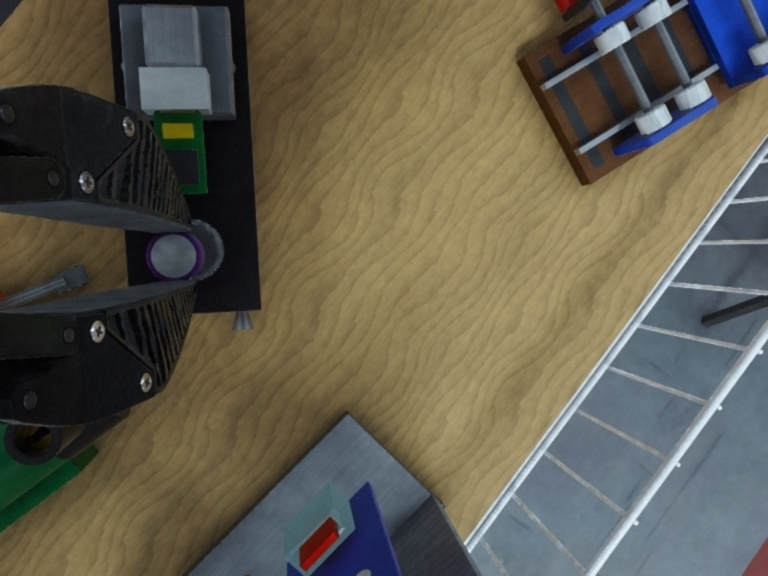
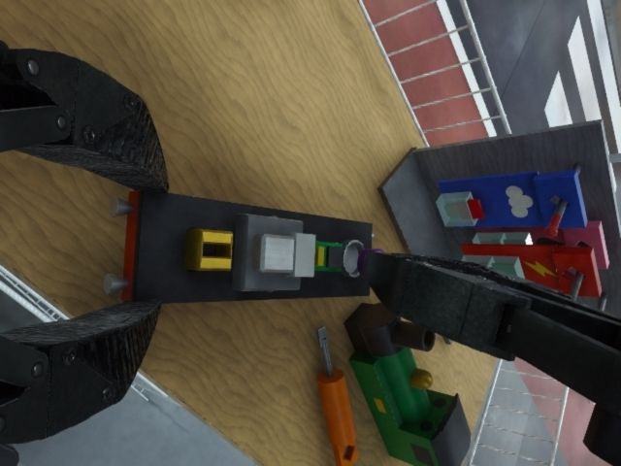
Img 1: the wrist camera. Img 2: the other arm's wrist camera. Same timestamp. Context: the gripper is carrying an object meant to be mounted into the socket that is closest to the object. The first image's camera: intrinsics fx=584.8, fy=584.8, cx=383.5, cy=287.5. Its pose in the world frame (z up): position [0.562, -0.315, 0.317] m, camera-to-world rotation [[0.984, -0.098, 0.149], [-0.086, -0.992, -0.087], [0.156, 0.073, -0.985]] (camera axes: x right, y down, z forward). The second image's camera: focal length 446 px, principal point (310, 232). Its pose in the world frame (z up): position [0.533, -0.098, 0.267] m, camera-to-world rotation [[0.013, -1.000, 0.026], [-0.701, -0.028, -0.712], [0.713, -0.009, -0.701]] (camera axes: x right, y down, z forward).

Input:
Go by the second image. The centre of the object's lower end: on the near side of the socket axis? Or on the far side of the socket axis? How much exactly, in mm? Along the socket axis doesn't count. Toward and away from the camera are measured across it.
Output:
Far side, 1.9 mm
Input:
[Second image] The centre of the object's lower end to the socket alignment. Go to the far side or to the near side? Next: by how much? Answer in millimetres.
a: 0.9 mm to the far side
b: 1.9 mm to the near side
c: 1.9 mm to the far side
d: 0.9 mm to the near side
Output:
b
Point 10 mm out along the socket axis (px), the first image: (185, 250)
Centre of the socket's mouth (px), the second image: (355, 258)
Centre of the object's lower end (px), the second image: (366, 263)
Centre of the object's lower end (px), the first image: (179, 256)
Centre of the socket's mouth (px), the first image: (190, 250)
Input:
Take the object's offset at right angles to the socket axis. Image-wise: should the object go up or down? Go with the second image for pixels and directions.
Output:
Up
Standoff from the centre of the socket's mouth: 6.8 mm
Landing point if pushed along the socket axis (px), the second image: (357, 263)
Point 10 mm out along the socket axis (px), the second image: (368, 259)
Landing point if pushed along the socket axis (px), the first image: (182, 255)
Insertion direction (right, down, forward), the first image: [-0.16, -0.07, 0.98]
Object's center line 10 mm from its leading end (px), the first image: (173, 256)
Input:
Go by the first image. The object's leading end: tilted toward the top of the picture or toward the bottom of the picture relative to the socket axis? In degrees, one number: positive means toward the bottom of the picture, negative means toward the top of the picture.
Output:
1
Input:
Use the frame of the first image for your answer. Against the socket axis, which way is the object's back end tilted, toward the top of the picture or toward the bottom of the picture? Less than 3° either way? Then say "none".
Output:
none
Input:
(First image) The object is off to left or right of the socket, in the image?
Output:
Left
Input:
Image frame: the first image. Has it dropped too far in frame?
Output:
Yes
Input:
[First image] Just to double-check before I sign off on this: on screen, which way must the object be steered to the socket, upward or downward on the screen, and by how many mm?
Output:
Upward, 2.0 mm
